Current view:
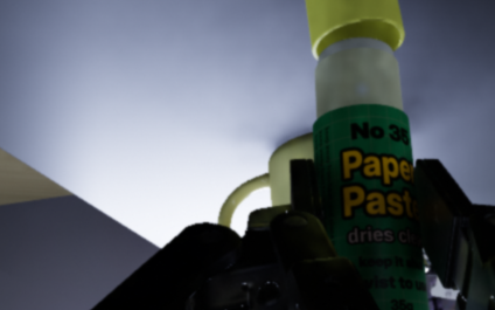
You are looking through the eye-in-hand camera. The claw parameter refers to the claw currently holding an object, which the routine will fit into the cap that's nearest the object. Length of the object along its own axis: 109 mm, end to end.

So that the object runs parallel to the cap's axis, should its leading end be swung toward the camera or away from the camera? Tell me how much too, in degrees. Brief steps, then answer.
If it were straight, the object would be seen about 62° from end-on
It's seen about 58° from end-on
Its tail end leans 62 - 58 = 4° toward the camera, so its leading end points away from the camera
Answer: Toward, 4°
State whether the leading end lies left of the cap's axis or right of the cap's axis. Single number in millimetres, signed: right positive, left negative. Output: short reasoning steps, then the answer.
Leading end at [355, 57], cap at [358, 44]
Gap along the axis ≈ 4.3 mm
Pushed straight in, it lands at [353, 46]
Its miss has a component of 5.2 px left
Scale that way ≈ 3.08 px/mm
Offset = 5.2 / 3.08 = 1.7 mm
Answer: -1.7
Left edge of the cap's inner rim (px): [316, 53]
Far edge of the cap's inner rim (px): [361, 64]
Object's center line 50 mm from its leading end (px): [365, 203]
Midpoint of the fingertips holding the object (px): [362, 189]
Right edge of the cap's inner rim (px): [400, 35]
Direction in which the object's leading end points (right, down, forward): [-0.01, -0.94, 0.34]
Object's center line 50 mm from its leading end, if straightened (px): [380, 204]
